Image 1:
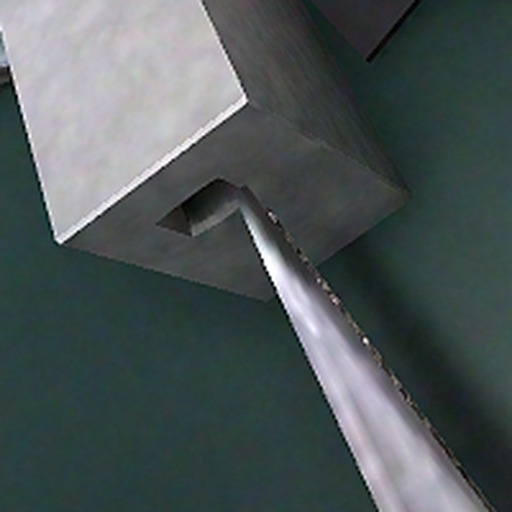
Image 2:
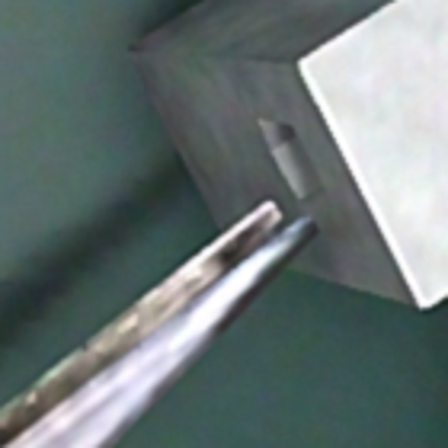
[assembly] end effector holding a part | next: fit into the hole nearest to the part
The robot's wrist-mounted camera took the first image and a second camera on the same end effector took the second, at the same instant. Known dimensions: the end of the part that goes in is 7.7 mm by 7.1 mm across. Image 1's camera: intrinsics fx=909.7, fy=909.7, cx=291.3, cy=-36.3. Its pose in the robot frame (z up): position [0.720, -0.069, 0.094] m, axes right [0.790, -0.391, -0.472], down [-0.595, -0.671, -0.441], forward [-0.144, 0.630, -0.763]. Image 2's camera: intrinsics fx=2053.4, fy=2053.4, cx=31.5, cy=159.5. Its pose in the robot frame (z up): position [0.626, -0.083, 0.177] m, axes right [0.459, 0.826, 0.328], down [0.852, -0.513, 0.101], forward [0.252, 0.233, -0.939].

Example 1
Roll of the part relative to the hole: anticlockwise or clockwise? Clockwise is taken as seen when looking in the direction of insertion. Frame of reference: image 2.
Clockwise
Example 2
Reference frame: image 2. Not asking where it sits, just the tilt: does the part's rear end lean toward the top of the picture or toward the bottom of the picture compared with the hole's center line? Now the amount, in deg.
8° down
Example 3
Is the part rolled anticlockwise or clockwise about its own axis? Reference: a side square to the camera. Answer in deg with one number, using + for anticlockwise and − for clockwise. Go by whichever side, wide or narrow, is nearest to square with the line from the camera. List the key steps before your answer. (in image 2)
Across its leading end, its midline runs from (289, 208) to (298, 223)
Square to the camera, that would run from (287, 208) to (300, 223)
So it's rolled about 33° clockwise
So: -33
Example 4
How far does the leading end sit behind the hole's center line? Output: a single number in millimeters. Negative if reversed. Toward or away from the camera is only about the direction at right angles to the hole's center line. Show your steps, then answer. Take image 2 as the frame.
Image 2: leading end at (293, 216), hole at (294, 162)
Image 1: leading end at (252, 202), hole at (206, 209)
Let g be the gap along the axis, d the offset away from image 2's camera, and s the offset downward in image 2
s ≈ 3.9 mm
In image 2 it looks 2.6 mm out along the axis: 0.94 g + 0.33 d = 2.6
In image 1 it looks 4.7 mm across the axis (right is positive): 0.7 d + 0.72 s = 4.7
Solving: g = 1.8 mm, d = 2.7 mm
So: 2.7
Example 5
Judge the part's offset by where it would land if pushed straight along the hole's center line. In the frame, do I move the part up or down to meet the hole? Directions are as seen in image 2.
up
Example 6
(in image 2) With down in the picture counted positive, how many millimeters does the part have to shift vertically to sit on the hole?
-3.9 mm
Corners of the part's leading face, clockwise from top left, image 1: (232, 194), (246, 183), (272, 209), (258, 219)
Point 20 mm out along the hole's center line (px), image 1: (278, 391)
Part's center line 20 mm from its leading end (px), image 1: (350, 366)
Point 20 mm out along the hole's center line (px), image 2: (110, 281)
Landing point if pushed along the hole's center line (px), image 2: (310, 205)
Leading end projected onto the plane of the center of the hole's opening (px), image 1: (246, 187)
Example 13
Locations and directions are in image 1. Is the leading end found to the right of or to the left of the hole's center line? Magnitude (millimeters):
4.7 mm right
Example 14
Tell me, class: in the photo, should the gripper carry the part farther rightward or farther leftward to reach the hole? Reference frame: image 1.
It should carry it farther leftward.
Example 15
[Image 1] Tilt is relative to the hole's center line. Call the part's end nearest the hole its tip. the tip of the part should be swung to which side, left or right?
right
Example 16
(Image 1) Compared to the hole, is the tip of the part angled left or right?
Left.
